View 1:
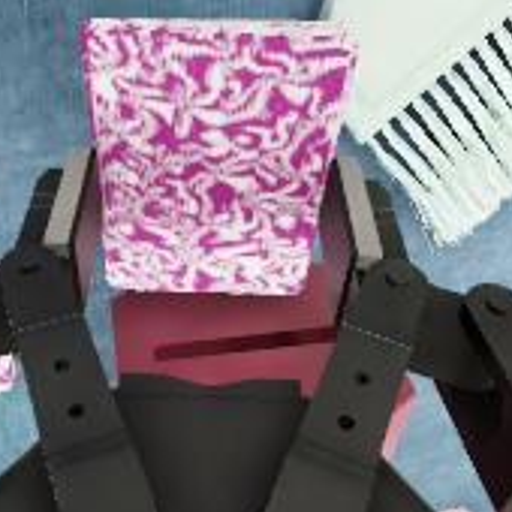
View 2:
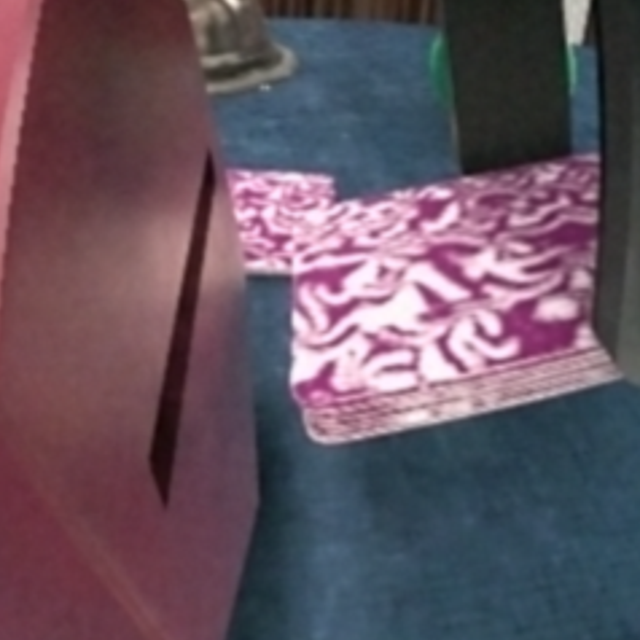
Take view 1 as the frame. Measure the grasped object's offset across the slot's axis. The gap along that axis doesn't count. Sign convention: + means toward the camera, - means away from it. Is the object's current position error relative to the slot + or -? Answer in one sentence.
The error is -.
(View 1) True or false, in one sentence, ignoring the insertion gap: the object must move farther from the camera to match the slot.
False, it must not move farther from the camera.
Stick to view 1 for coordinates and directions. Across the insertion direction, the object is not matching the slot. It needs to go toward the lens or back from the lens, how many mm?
Toward the lens, 11.2 mm.
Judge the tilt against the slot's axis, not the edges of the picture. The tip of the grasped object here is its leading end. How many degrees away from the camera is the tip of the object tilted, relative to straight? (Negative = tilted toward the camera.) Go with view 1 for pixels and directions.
5°
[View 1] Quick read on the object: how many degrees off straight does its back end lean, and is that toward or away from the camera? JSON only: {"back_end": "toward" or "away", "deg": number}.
{"back_end": "toward", "deg": 5}
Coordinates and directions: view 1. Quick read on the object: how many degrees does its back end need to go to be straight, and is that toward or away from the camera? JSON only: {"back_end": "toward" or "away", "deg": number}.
{"back_end": "away", "deg": 5}
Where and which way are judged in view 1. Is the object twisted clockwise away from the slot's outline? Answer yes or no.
Yes
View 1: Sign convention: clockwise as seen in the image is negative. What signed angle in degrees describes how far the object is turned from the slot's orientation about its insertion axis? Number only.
-10
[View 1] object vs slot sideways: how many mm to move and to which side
16.2 mm, right
